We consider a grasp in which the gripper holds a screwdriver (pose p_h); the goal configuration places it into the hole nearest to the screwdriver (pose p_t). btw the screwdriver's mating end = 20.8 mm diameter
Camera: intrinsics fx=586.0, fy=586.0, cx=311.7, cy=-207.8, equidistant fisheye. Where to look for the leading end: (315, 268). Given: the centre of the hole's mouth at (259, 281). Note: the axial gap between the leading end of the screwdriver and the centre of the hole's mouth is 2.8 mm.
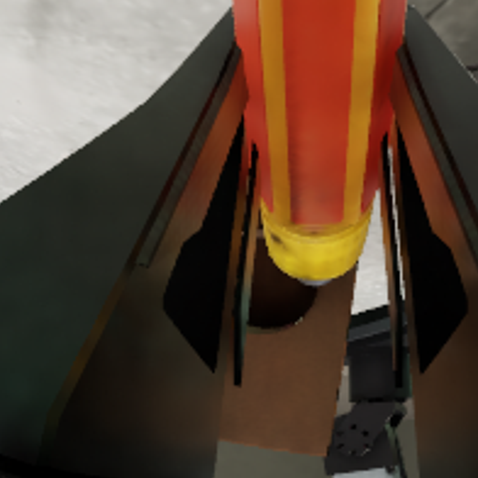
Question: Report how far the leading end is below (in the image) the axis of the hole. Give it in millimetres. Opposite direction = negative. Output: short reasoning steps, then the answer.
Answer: Leading end at (315, 268), hole at (259, 281)
Gap along the axis ≈ 2.8 mm
Pushed straight in, it lands at (315, 268)
Its miss has a component of 14.1 px toward the top of the picture
Scale that way ≈ 3.94 px/mm
Offset = 14.1 / 3.94 = 3.6 mm
Answer: -3.6

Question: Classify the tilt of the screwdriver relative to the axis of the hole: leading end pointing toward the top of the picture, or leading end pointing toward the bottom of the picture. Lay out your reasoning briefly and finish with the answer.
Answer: Leading end at (315, 268)
50 mm back along its center line: (316, 141)
If it were straight, that would be at (312, 259)
The difference has a component of 122.6 px toward the top of the picture
At about 5.83 px/mm, that's 122.6 / 5.83 = 21.0 mm
Its rear end leans asin(21.0 / 50) = 25° that way, so its leading end points toward the bottom of the picture
Answer: Down

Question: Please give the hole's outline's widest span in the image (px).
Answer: 116 px

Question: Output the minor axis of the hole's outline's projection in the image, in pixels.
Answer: 105 px

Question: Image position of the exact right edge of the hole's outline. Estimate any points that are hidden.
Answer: (319, 283)

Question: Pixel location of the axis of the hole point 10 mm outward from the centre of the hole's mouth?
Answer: (254, 281)

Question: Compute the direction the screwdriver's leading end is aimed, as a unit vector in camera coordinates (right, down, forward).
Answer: [0.00, 0.96, 0.29]
